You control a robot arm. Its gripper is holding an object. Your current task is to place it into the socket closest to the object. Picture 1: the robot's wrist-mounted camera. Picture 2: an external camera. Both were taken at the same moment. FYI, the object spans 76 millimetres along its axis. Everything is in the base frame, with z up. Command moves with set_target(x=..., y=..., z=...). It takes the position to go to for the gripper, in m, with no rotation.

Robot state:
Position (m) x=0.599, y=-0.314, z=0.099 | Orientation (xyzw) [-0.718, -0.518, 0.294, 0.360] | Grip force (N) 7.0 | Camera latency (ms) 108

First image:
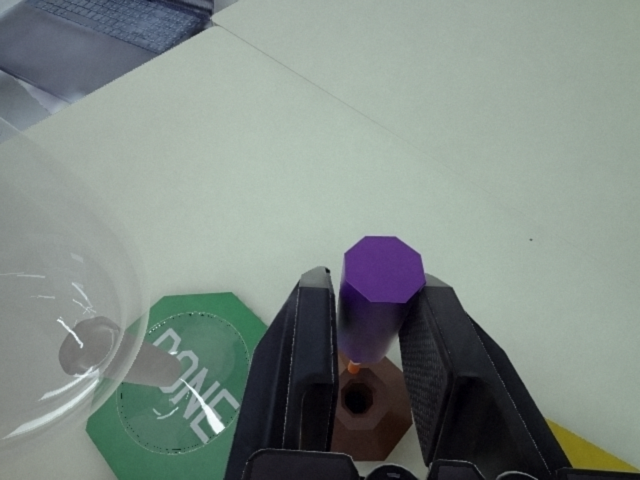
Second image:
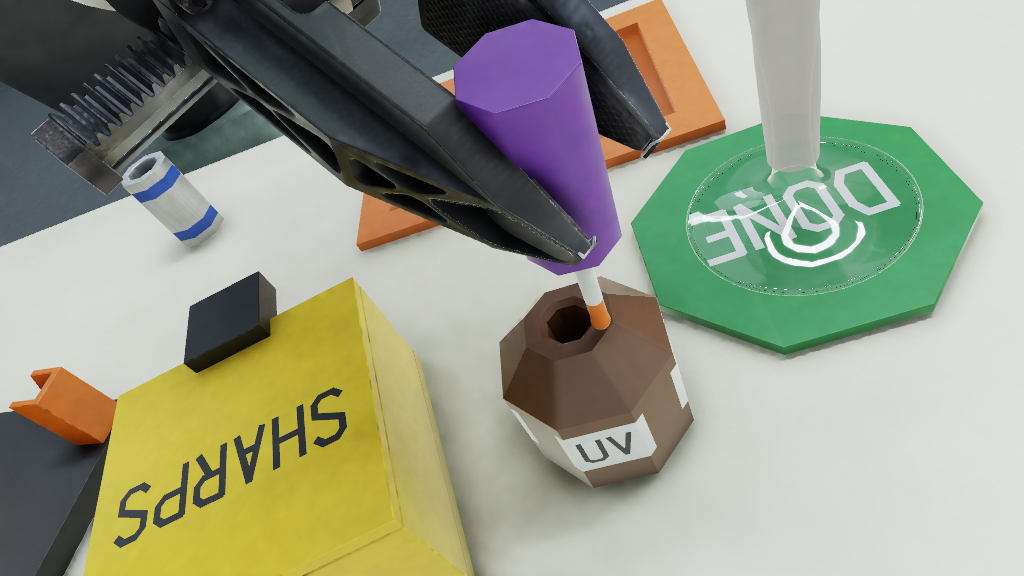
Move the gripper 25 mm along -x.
set_target(x=0.574, y=-0.314, z=0.099)
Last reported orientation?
[-0.718, -0.518, 0.294, 0.360]
